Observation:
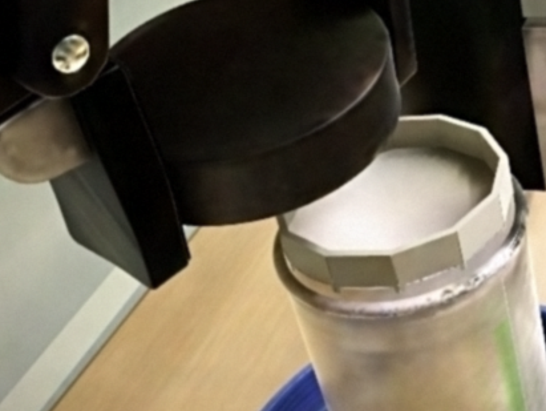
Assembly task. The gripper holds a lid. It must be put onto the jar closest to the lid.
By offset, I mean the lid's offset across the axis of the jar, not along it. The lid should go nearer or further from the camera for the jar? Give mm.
Further, 2.2 mm.
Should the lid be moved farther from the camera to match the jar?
Yes
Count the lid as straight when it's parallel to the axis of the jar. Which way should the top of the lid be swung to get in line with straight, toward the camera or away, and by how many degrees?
Away from the camera, 8°
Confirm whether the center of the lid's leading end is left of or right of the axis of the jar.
Left
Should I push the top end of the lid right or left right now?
Left
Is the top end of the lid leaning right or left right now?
Right
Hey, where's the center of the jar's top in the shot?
(389, 177)
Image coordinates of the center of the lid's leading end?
(253, 120)
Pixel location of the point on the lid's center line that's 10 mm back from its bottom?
(239, 72)
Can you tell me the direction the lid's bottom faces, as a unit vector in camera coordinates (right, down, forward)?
[0.10, 0.81, 0.58]
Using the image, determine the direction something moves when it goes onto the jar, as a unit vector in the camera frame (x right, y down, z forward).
[0.16, 0.87, 0.47]
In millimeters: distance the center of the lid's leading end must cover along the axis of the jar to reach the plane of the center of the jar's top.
20.3 mm
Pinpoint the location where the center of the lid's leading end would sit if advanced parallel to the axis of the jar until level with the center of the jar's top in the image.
(284, 216)
